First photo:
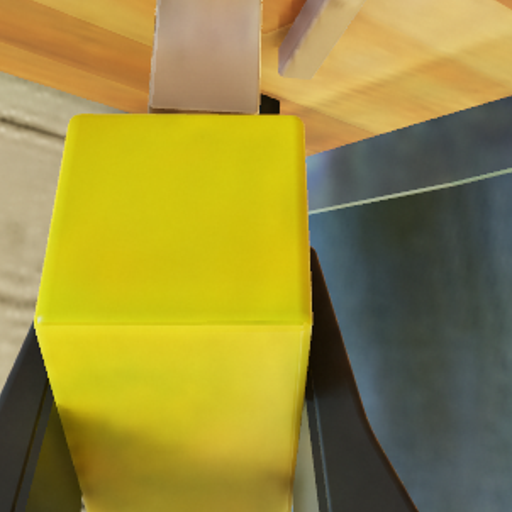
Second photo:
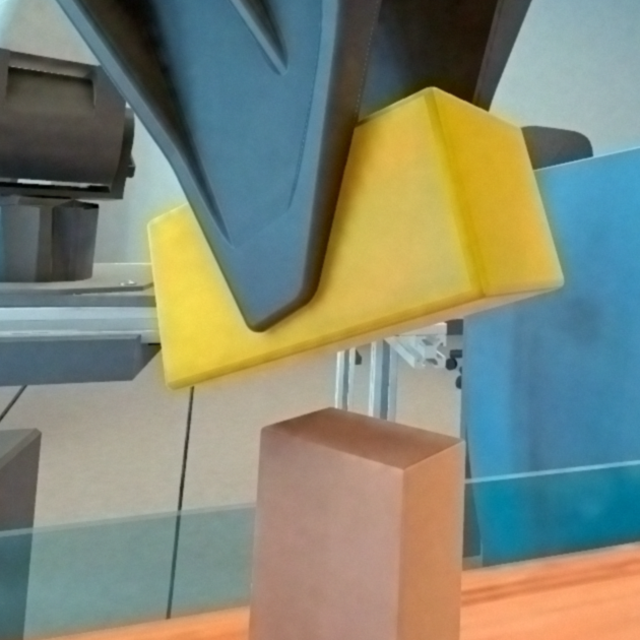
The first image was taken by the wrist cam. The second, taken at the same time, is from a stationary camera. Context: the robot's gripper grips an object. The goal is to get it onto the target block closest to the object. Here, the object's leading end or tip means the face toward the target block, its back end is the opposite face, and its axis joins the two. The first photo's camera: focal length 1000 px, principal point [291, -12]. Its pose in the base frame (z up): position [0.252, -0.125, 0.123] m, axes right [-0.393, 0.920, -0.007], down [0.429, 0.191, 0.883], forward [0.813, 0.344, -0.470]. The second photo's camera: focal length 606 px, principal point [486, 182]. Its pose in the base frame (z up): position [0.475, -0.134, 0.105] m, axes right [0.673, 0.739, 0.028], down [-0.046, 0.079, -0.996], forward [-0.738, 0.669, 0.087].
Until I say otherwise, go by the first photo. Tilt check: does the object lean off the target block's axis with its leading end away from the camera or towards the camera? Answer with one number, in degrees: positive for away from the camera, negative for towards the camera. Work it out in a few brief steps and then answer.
If it were straight, the object would be seen about 76° from end-on
It's seen about 58° from end-on
Its back end leans 76 - 58 = 18° towards the camera, so its leading end points away from the camera
So: 18
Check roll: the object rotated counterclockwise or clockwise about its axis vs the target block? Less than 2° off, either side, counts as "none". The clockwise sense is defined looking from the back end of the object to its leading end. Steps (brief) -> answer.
Across its leading end, its midline runs from [92, 243] to [294, 243]
Matched to the target block, that would run from [91, 239] to [294, 247]
So it's rolled about 4° counterclockwise
So: Counterclockwise
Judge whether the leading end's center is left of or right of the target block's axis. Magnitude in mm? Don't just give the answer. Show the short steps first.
Leading end at [193, 243], target block at [200, 147]
Gap along the axis ≈ 14.3 mm
Pushed straight on, it lands at [198, 147]
Its miss has a component of 1.9 px left
Scale that way ≈ 6.69 px/mm
Offset = 1.9 / 6.69 = 0.3 mm
So: Left, 0.3 mm
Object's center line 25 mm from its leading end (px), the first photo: [184, 417]
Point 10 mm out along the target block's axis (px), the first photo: [197, 213]
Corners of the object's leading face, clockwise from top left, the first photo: [68, 109], [304, 110], [287, 342], [109, 343]
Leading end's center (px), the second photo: [367, 339]
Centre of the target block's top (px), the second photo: [363, 432]
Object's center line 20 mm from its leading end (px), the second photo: [343, 219]
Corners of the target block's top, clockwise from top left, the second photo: [260, 426], [331, 405], [470, 437], [407, 468]
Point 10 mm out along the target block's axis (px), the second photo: [366, 366]
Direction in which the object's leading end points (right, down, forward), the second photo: [0.25, 0.94, -0.24]
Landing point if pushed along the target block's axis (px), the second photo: [363, 432]
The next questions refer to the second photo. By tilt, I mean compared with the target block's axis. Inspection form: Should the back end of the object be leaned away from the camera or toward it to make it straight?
The back end should be leaned 12° toward the camera.
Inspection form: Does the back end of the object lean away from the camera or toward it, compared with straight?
The back end leans 12° away from the camera.
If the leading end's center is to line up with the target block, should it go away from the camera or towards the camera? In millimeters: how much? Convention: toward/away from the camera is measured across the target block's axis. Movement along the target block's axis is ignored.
Away, 0.3 mm
